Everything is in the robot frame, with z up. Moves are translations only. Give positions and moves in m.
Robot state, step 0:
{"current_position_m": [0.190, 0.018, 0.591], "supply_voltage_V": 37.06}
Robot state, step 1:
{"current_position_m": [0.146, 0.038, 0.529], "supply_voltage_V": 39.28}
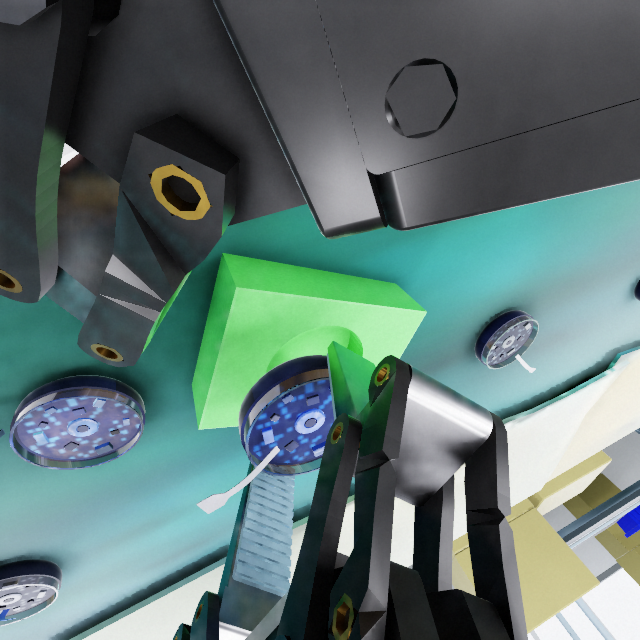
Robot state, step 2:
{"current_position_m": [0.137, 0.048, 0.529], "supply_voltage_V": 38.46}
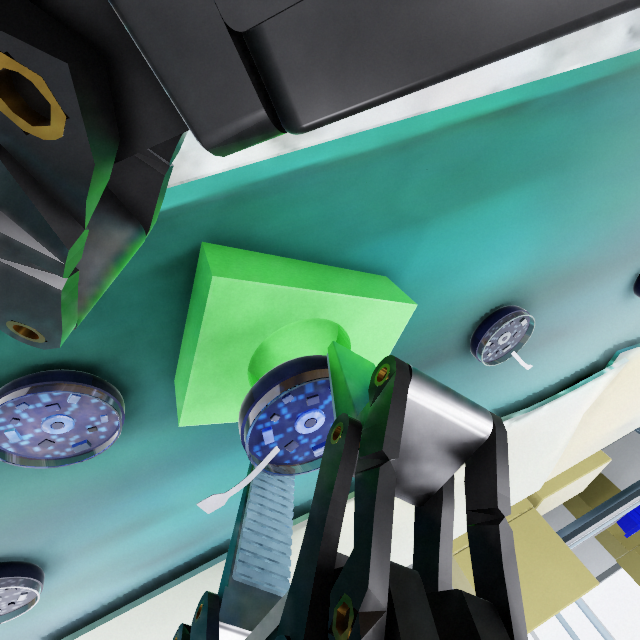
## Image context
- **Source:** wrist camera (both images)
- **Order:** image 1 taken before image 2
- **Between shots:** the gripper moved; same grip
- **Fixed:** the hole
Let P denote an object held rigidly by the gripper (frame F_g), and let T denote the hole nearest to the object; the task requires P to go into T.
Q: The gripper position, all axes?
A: [0.137, 0.048, 0.529]

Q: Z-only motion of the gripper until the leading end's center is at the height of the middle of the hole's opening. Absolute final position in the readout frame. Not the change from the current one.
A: [0.137, 0.048, 0.496]

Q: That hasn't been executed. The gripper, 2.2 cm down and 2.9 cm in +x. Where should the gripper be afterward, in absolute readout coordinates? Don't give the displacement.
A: [0.166, 0.048, 0.507]

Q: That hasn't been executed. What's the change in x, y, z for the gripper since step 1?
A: [-0.009, 0.010, 0.000]

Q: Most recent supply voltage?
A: 38.46 V
